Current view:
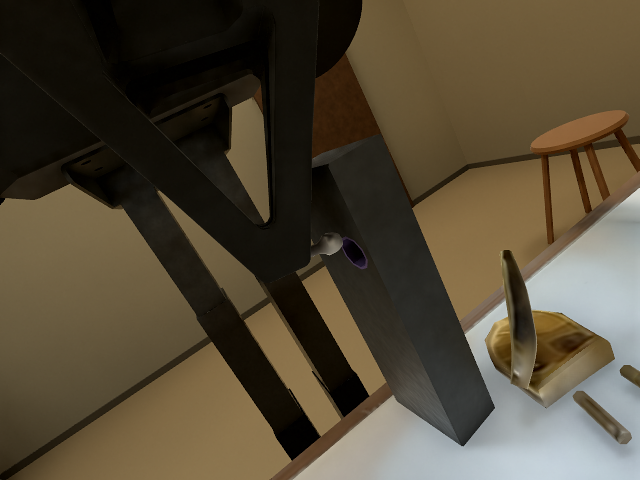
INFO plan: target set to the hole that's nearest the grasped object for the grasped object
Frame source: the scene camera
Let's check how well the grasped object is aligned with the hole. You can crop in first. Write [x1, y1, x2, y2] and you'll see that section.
[260, 150, 390, 280]
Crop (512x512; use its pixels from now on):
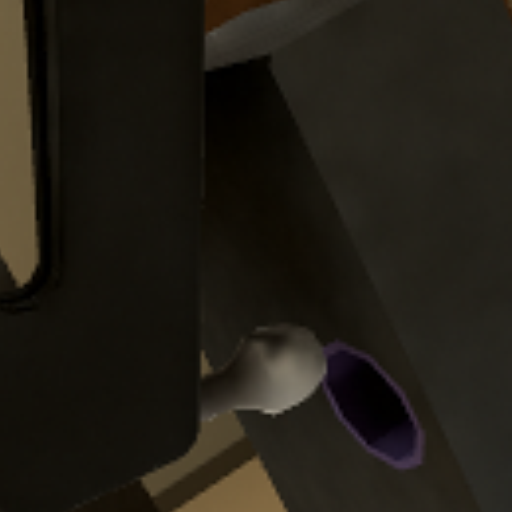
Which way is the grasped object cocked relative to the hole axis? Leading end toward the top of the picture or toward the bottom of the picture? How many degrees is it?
11 degrees down
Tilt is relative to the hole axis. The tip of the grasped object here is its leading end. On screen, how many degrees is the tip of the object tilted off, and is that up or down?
11°, down
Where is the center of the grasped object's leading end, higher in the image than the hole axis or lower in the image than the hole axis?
Higher
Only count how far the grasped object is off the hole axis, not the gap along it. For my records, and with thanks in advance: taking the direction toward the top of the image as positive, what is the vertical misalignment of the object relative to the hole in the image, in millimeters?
+6 mm
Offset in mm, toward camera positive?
3 mm
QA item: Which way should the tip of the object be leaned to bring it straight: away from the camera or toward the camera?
The tip should be leaned 6° away from the camera.
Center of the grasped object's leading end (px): (314, 351)
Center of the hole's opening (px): (369, 406)
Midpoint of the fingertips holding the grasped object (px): (104, 477)
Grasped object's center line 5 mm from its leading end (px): (257, 376)
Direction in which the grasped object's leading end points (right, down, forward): [0.88, -0.38, 0.26]
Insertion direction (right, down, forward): [0.76, -0.52, 0.38]
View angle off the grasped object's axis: 72 degrees
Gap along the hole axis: 3 mm
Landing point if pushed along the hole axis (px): (340, 332)
